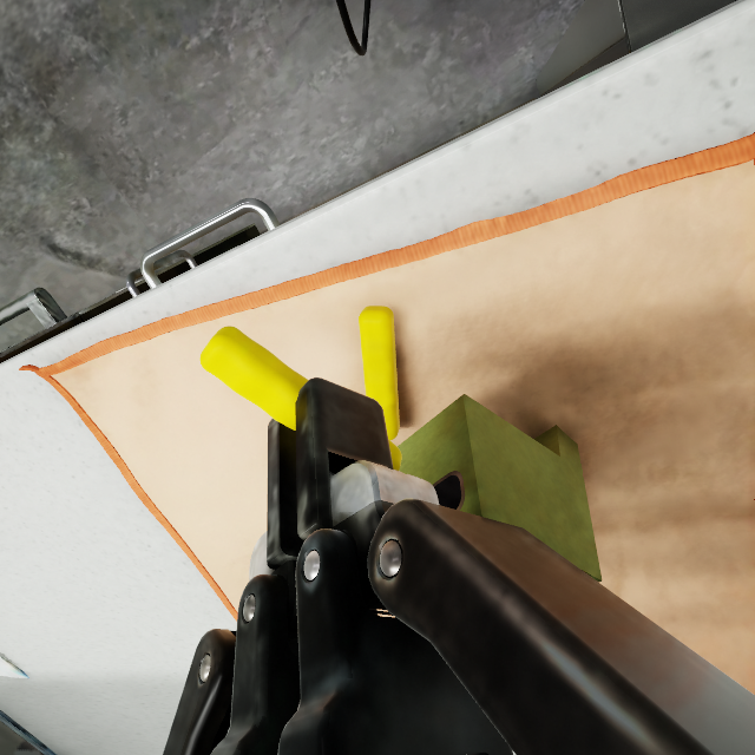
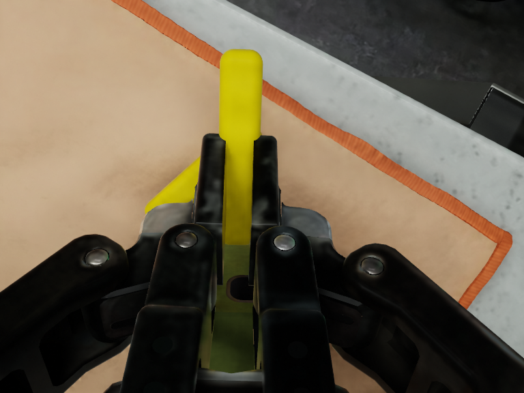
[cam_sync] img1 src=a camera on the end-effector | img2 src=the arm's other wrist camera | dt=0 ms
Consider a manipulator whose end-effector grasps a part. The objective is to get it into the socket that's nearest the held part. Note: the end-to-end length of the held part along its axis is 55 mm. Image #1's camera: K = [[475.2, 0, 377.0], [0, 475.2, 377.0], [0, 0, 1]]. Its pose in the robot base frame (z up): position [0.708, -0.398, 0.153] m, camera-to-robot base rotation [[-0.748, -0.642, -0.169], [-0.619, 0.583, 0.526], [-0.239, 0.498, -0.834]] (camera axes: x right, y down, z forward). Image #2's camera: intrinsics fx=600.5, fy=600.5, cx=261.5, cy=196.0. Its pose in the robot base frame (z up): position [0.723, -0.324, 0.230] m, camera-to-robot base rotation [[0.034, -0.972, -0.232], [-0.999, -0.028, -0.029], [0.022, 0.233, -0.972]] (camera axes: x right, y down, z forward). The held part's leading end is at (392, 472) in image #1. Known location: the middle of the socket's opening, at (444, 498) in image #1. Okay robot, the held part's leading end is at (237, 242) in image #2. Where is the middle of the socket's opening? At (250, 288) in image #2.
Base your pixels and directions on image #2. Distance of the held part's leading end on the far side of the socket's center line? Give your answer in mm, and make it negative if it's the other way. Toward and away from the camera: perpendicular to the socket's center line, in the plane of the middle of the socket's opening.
4

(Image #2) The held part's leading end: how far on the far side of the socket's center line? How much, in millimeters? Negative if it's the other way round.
4

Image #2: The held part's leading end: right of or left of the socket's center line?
Left

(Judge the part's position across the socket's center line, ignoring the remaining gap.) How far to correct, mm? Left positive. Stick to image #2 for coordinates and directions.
-4 mm

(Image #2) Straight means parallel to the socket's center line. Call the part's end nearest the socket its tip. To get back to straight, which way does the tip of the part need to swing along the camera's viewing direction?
Away from the camera

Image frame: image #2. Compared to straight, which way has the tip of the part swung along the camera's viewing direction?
Toward the camera
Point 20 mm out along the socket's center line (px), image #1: (383, 466)
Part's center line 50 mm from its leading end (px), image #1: (228, 354)
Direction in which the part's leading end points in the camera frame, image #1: [0.77, 0.59, 0.24]
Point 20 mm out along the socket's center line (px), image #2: (252, 231)
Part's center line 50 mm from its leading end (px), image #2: (241, 69)
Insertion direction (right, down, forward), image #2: [-0.04, 0.87, 0.48]
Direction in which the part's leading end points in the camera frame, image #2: [-0.04, 0.95, 0.32]
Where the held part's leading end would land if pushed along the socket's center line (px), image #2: (236, 279)
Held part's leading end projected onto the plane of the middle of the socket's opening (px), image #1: (431, 492)

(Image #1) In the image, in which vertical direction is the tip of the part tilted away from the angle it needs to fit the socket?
Down
